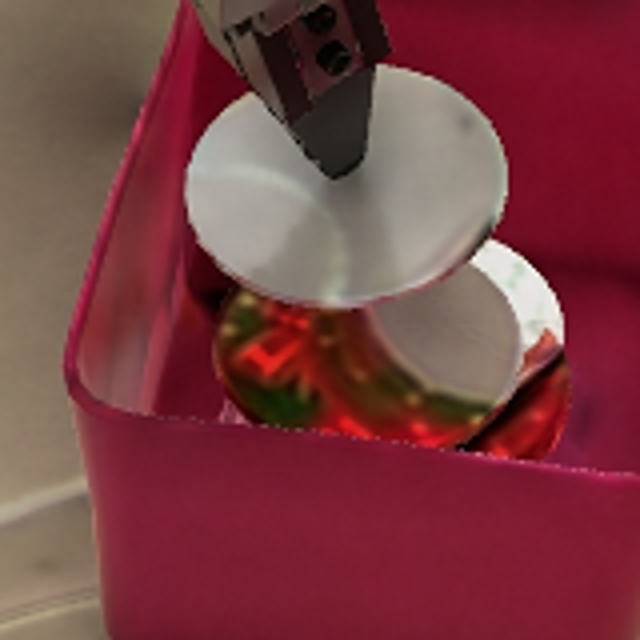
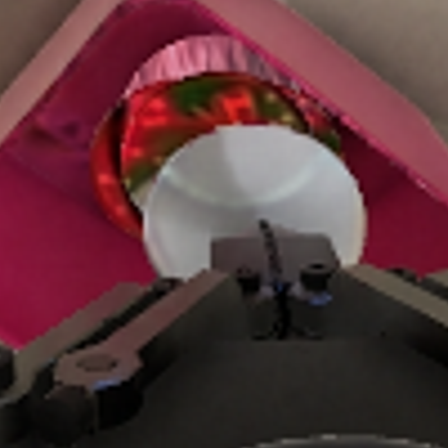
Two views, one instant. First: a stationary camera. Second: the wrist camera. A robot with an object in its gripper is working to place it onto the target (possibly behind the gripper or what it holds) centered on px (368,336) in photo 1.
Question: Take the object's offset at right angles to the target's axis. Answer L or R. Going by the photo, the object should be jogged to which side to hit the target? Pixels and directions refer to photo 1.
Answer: R

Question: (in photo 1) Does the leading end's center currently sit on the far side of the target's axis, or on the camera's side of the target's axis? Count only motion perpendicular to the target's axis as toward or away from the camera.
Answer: far side

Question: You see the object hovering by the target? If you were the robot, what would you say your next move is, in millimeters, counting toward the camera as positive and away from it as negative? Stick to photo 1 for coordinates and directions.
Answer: +4.7 mm

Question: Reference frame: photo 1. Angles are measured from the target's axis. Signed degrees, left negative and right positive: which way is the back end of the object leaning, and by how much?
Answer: -5.5°

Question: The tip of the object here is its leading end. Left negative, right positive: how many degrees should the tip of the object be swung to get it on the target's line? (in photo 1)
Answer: -5.5°

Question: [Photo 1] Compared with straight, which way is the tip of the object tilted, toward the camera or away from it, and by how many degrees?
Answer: Away from the camera, 5.7°

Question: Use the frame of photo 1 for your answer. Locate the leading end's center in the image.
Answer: [347, 187]

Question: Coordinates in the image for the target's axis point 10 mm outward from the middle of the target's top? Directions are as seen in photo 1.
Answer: [371, 295]

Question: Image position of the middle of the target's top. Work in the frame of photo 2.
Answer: [219, 163]

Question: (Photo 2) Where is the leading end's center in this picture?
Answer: [253, 225]

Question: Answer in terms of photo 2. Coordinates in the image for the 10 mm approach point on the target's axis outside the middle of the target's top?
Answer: [221, 184]

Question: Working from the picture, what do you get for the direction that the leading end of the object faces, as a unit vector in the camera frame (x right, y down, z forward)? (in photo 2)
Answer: [0.02, -0.25, 0.97]

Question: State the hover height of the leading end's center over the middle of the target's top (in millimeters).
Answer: 30.0 mm

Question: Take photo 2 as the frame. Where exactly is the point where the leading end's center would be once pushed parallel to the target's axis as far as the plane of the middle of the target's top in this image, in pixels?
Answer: [244, 158]

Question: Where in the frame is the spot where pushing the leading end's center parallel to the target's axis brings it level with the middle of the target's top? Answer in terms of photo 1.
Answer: [340, 315]

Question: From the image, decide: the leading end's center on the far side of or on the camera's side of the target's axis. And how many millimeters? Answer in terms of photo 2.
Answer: camera's side, 0.8 mm
